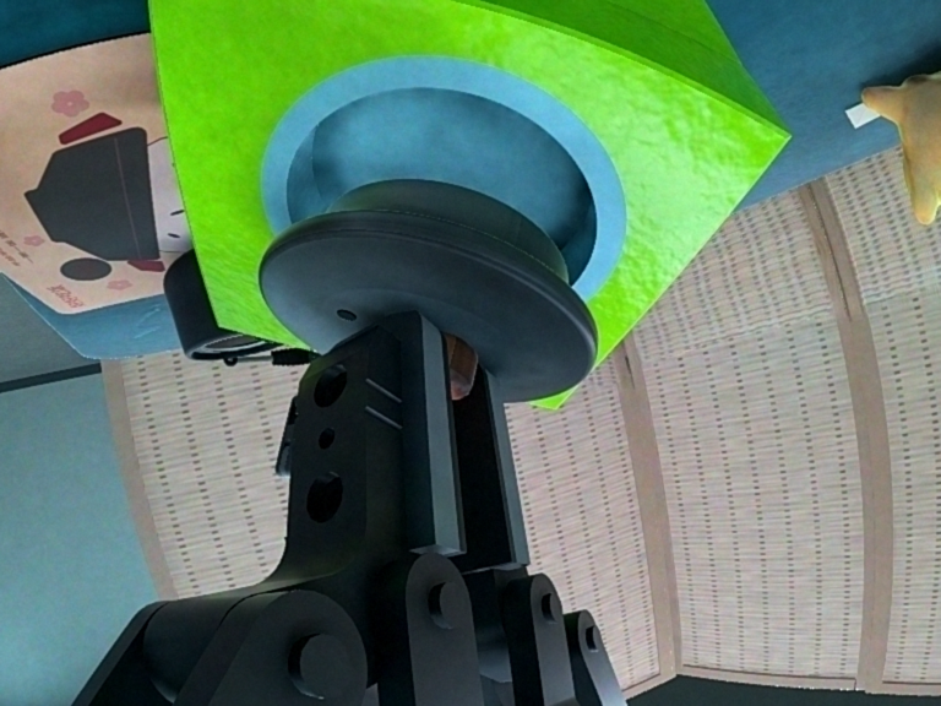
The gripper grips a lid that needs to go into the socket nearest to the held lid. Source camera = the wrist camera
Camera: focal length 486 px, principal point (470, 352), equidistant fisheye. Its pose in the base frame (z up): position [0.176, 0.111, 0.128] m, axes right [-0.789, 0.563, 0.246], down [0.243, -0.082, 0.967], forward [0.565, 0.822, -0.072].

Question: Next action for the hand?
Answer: Swing the lid's tail end 3° right and 10° toward the camera, pivoting on its leading end. Move the lid 0.27 cm left and 0.24 cm toward the camera. Then guide it straight in.

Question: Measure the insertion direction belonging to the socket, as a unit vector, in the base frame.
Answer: [0.00, 0.59, -0.81]

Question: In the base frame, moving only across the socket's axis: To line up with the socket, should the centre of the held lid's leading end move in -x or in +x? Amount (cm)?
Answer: 0.01 cm -x

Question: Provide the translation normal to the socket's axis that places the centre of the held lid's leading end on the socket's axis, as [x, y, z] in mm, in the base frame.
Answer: [-0.1, -2.9, -2.1]

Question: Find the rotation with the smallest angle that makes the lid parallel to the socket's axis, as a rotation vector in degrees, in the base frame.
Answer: [4, -7, -5]
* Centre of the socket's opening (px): (435, 231)
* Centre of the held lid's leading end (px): (440, 267)
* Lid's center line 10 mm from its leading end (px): (428, 312)
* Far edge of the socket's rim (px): (415, 320)
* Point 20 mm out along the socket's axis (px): (415, 309)
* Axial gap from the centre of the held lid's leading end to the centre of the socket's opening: 0.70 cm
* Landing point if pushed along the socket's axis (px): (446, 242)
